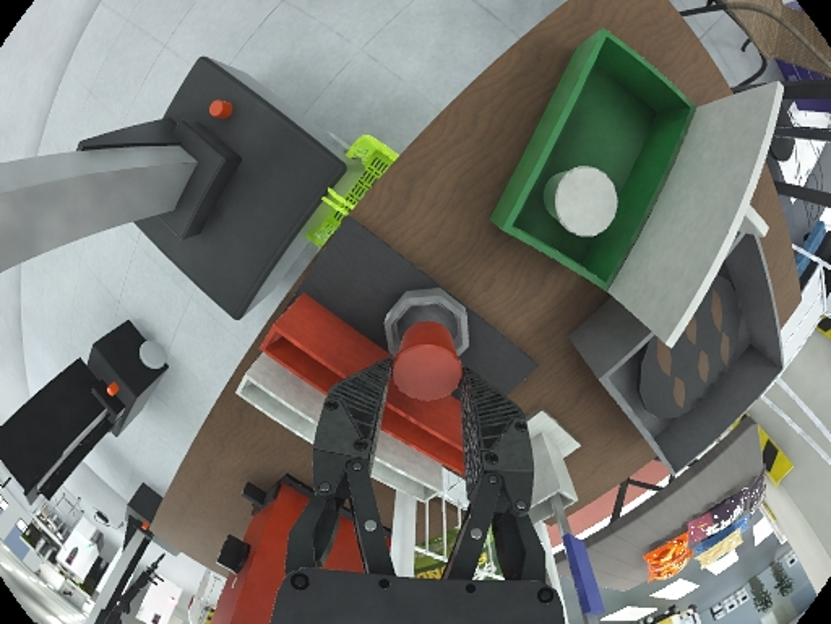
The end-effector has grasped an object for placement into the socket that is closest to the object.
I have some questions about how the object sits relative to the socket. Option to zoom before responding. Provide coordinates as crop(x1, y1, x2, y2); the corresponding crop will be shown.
crop(340, 250, 510, 420)
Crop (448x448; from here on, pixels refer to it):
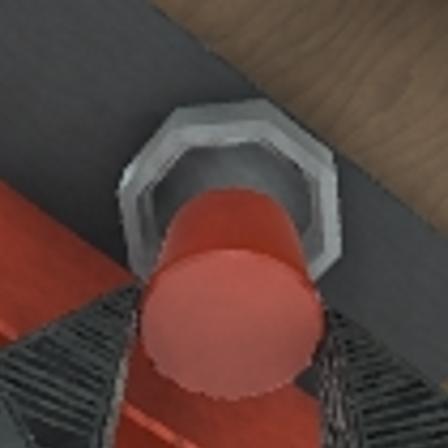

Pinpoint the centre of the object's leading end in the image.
x=232, y=244

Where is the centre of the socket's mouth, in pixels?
x=231, y=225

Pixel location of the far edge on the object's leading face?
x=231, y=298

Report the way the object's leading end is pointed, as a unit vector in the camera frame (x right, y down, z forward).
[0.04, -0.47, 0.88]

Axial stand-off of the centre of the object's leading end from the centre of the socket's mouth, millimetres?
6.5 mm

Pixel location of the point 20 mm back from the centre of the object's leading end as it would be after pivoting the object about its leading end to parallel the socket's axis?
x=231, y=287

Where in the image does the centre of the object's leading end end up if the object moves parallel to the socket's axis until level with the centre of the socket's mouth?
x=232, y=231

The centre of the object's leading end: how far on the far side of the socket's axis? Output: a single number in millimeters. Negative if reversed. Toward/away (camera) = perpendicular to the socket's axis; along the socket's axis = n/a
1.8

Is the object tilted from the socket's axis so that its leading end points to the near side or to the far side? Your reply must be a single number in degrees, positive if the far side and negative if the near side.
-4

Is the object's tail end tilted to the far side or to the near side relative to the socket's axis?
Far side
